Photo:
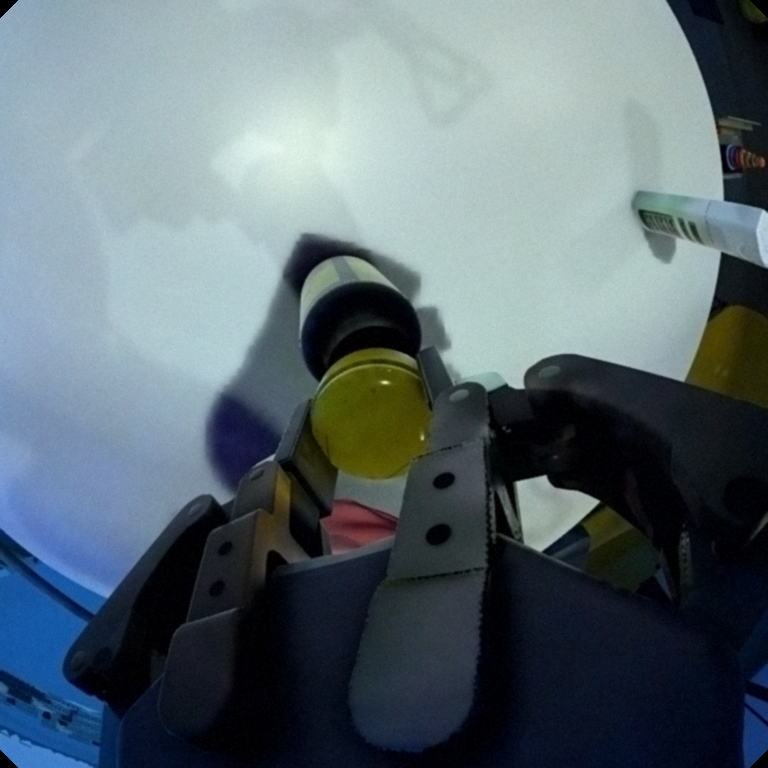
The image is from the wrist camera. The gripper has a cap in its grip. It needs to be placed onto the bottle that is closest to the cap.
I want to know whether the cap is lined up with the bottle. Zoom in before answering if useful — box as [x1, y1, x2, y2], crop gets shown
[280, 260, 470, 450]
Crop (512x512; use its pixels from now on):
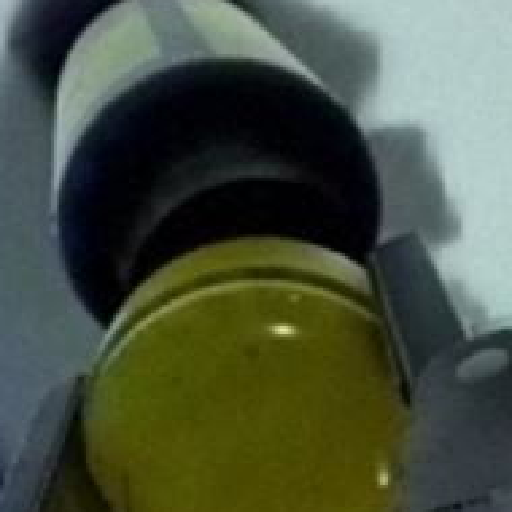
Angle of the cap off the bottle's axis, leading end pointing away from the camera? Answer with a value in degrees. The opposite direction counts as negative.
6.7
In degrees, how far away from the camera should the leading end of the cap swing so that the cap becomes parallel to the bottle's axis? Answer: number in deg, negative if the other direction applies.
-6.7
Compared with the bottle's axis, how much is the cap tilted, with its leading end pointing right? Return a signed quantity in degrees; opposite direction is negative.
8.6
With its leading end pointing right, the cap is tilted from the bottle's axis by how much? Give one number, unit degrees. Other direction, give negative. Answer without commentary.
8.6
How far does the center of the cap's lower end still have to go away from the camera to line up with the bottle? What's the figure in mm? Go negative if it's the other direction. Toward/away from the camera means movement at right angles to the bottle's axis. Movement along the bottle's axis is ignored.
-8.4
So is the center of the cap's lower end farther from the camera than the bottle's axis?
Yes
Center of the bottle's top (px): (253, 298)
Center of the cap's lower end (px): (261, 393)
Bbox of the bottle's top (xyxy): [126, 178, 375, 405]
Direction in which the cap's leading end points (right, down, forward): [-0.02, -0.41, 0.91]
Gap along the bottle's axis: 8.2 mm
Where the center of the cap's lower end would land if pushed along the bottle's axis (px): (250, 360)
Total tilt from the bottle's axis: 10.9°
